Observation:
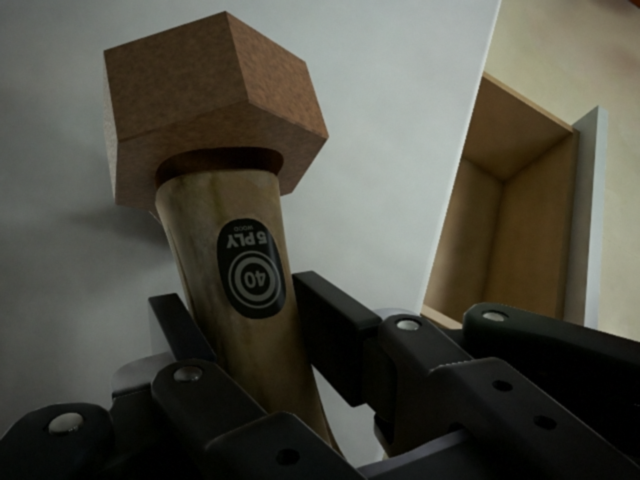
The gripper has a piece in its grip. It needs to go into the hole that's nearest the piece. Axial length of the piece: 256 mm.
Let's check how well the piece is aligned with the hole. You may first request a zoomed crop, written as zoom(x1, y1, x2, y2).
zoom(80, 90, 420, 430)
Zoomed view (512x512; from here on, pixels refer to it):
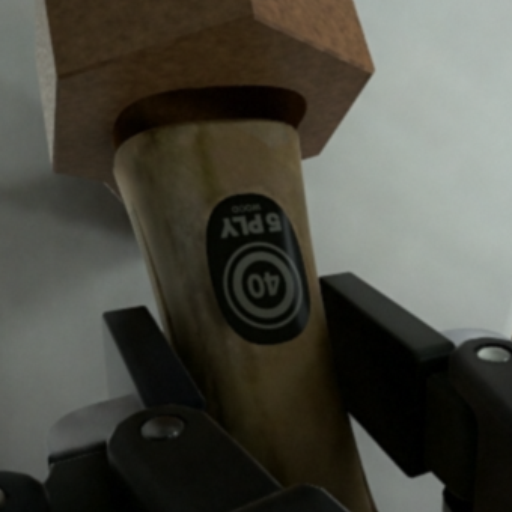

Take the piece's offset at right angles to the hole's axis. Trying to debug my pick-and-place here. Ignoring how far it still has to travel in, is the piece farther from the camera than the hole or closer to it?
Farther

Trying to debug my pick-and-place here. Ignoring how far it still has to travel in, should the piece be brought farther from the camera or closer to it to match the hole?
Closer

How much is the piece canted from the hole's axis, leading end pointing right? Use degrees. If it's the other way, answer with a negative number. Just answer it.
0.9

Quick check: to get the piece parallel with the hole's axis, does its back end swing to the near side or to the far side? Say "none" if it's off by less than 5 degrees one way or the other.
none

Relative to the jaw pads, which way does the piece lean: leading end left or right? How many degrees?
1.2 degrees right

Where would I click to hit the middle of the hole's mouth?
(212, 124)

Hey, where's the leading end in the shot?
(207, 146)

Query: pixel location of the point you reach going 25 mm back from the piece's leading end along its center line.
(233, 272)

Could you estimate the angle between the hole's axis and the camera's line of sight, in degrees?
61.4

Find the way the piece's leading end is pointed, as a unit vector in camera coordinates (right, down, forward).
[-0.25, -0.92, 0.30]

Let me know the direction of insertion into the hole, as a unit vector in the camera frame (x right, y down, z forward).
[-0.26, -0.91, 0.32]

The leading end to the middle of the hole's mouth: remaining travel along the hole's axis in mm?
3.0 mm

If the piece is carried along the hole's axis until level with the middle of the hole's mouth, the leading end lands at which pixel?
(204, 132)

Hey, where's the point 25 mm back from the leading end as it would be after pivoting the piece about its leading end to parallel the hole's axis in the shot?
(235, 270)

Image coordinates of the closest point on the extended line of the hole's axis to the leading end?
(216, 138)
